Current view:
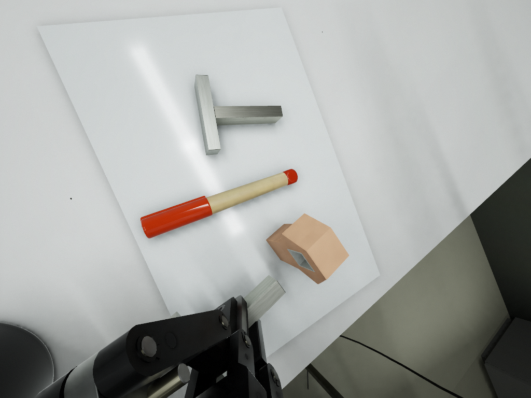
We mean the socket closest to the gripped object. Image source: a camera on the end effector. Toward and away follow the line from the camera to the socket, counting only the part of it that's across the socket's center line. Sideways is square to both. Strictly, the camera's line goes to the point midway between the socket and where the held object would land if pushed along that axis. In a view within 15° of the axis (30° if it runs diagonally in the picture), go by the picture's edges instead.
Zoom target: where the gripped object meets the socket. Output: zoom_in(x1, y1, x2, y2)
zoom_in(210, 230, 320, 340)
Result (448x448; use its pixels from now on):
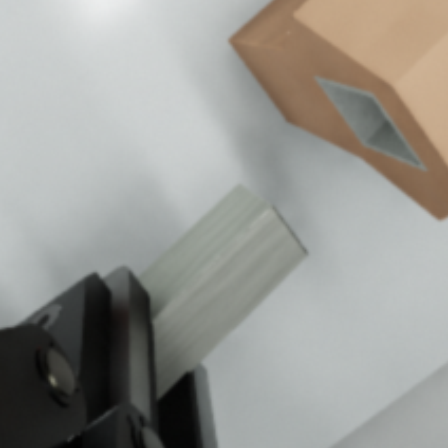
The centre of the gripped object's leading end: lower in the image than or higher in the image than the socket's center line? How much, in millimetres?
0 mm
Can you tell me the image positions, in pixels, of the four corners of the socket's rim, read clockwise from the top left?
(319, 81), (372, 97), (420, 164), (363, 142)
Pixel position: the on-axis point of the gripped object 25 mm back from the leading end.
(161, 323)
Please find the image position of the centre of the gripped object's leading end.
(273, 216)
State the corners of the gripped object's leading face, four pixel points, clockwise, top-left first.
(239, 182), (273, 204), (309, 254), (273, 227)
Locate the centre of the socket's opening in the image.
(367, 121)
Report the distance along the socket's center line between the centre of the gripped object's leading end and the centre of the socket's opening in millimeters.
23 mm
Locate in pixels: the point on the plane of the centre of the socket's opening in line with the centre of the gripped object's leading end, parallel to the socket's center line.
(364, 127)
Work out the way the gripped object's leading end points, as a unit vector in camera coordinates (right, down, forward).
[0.75, -0.58, 0.32]
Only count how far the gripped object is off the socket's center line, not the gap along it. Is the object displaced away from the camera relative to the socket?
Yes
